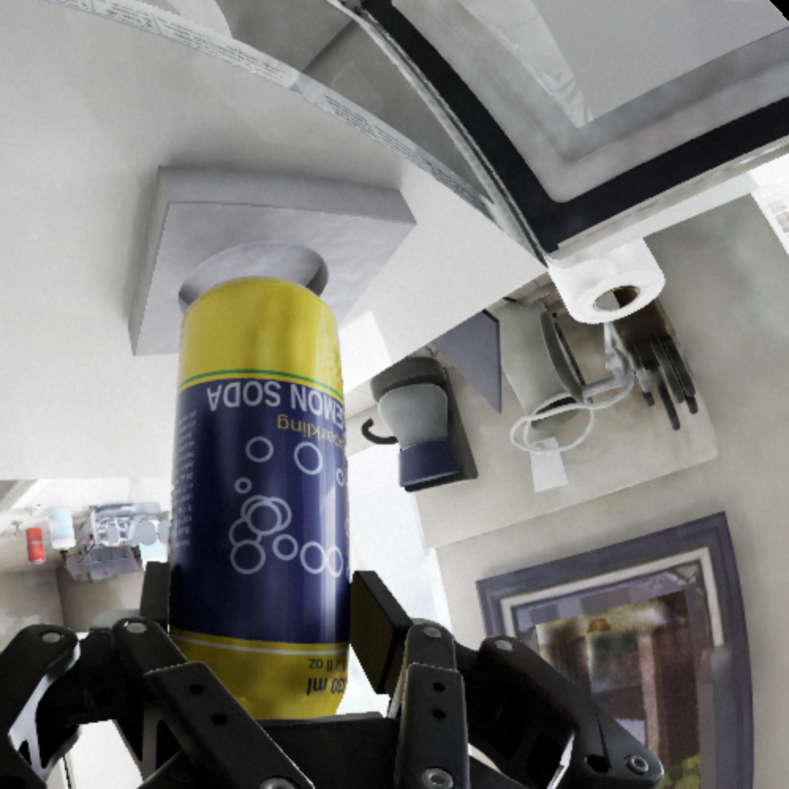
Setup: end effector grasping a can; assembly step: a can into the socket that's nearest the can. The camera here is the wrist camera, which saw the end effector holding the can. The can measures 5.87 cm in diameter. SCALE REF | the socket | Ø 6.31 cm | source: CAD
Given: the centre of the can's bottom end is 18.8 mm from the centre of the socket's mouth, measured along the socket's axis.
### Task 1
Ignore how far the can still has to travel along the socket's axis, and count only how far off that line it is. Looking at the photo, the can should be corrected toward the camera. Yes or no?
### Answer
No

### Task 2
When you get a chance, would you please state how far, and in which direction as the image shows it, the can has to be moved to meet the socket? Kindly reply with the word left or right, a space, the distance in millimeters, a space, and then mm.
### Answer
right 1.0 mm

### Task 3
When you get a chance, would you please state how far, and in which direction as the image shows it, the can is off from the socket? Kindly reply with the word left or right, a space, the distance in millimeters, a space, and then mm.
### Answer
left 1.0 mm

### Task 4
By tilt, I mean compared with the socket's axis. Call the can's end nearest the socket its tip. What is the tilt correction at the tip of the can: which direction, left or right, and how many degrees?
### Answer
Left, 12.3°

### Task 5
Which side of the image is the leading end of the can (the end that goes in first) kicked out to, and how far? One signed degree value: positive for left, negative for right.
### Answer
-12.3°

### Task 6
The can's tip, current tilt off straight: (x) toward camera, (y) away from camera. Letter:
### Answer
y

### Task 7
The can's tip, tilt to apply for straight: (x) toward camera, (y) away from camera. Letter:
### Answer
x
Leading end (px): (259,316)
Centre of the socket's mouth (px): (254,290)
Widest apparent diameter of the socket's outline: 153 px
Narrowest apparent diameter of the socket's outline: 86 px
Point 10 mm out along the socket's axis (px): (260,310)
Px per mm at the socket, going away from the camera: 1.4
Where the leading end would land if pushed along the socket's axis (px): (247,278)
